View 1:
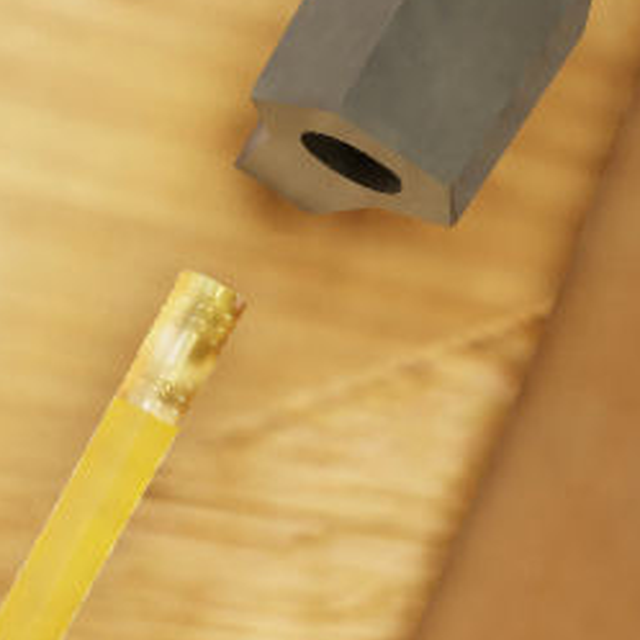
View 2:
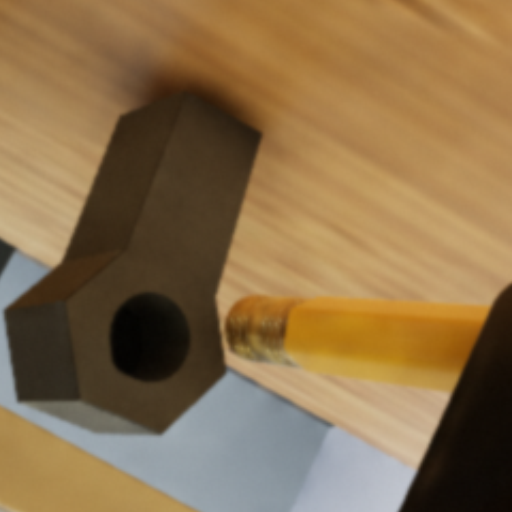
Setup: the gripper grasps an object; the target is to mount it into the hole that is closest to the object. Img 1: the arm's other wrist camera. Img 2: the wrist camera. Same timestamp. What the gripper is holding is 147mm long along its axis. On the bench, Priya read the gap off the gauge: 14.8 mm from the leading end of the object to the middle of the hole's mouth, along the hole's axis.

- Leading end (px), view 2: (252, 329)
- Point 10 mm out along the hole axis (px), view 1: (288, 267)
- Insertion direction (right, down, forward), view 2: [-0.56, 0.03, 0.83]
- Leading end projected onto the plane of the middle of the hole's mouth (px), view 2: (186, 335)
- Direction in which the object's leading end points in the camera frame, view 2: [-0.51, -0.07, 0.86]

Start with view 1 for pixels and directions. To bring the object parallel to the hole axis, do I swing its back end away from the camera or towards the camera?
Away

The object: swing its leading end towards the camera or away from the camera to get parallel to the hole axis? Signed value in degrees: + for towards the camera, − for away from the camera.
+6
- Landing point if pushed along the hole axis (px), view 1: (304, 141)
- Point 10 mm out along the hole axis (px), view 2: (191, 334)
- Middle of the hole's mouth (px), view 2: (149, 338)

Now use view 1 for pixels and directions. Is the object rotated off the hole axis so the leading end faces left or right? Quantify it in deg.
Left, 2°

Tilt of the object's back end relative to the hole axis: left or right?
Right

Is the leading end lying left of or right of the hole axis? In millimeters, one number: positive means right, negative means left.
-4.8
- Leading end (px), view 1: (216, 289)

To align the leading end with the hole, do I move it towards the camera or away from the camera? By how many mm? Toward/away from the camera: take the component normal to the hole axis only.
Towards, 1.2 mm

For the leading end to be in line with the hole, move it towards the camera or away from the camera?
Towards
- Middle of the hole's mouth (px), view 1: (352, 164)

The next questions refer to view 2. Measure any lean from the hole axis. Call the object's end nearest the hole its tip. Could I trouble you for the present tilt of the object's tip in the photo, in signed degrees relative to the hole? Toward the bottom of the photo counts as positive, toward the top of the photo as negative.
-5°

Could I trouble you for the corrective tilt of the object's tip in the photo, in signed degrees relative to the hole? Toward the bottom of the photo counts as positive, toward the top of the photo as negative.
+5°
